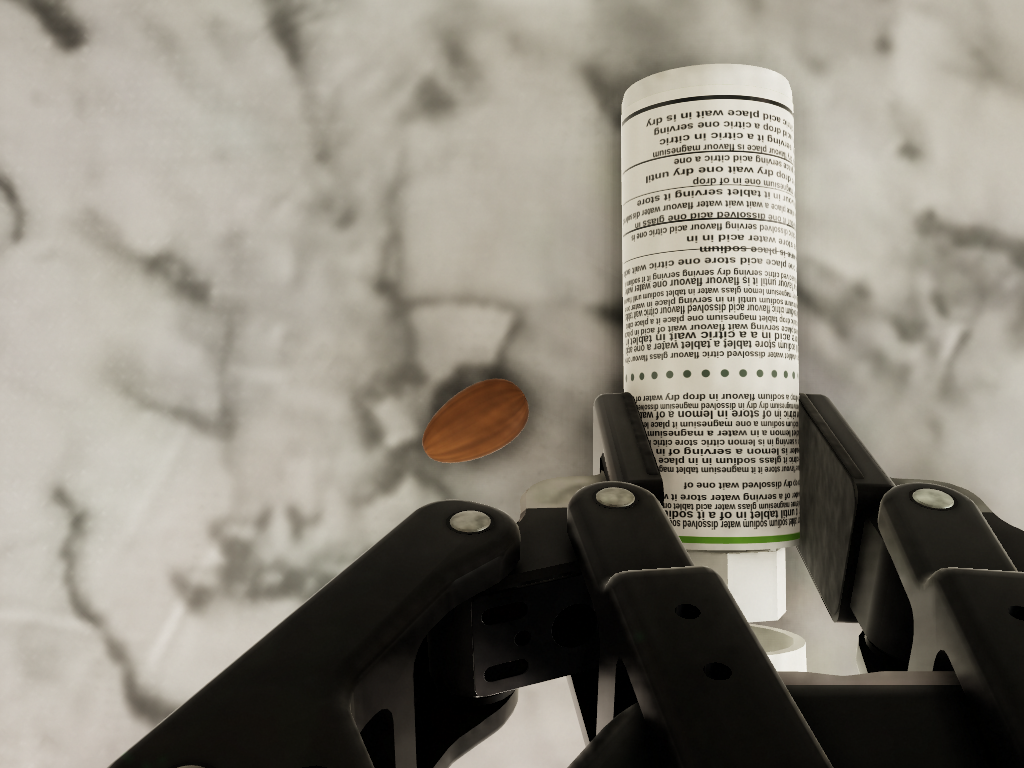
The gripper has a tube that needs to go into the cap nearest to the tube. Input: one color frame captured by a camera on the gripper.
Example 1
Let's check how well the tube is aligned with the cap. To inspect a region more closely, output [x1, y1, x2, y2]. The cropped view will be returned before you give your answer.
[340, 148, 960, 768]
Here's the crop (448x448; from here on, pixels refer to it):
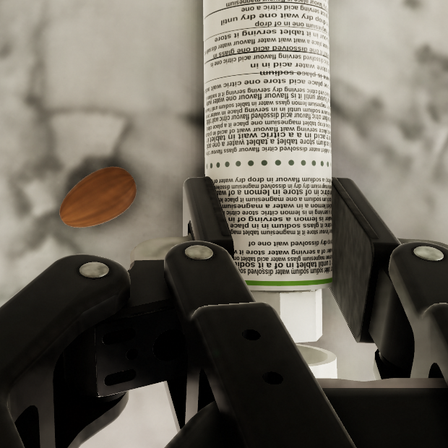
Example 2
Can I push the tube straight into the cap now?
Yes. It's lined up and straight, so push it straight in.
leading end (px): (270, 334)
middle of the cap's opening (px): (271, 353)
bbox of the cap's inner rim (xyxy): [217, 342, 327, 365]
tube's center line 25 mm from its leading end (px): (268, 225)
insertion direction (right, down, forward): [0.00, 1.00, -0.04]
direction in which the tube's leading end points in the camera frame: [0.00, 1.00, -0.05]
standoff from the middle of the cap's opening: 4.3 mm
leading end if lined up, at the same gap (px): (271, 334)
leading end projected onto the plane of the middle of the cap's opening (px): (270, 353)
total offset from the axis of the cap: 0.5 mm
